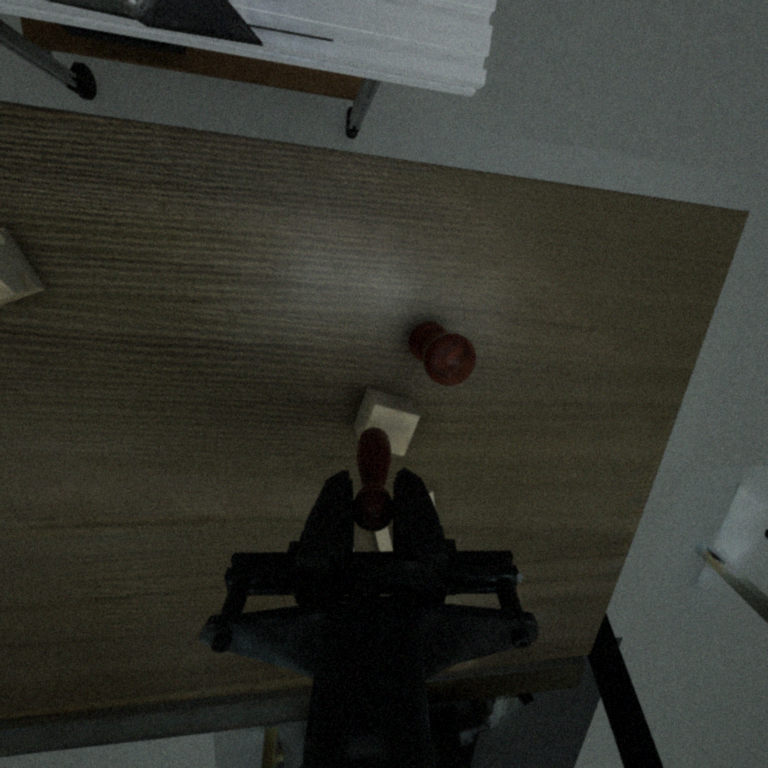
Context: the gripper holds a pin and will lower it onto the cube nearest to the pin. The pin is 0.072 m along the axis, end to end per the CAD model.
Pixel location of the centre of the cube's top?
(390, 431)

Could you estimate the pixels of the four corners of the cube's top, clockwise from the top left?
(374, 404), (421, 416), (404, 457), (359, 446)

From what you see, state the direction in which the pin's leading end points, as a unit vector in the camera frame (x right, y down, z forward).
[-0.02, -0.33, 0.94]

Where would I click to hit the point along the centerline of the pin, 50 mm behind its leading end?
(373, 490)

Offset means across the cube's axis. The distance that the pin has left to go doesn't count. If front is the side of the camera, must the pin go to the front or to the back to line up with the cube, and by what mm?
To the back, 3.6 mm.

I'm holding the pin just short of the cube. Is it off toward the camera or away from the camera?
It's off toward the camera.

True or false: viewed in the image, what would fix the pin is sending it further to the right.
True

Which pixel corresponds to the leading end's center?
(374, 440)

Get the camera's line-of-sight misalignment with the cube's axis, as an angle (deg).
28.3°

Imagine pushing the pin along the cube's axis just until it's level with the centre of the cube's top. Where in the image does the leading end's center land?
(371, 432)

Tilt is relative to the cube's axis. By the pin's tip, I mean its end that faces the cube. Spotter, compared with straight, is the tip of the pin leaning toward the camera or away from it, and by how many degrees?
Away from the camera, 3.3°

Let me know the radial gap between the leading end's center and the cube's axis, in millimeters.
11.2 mm
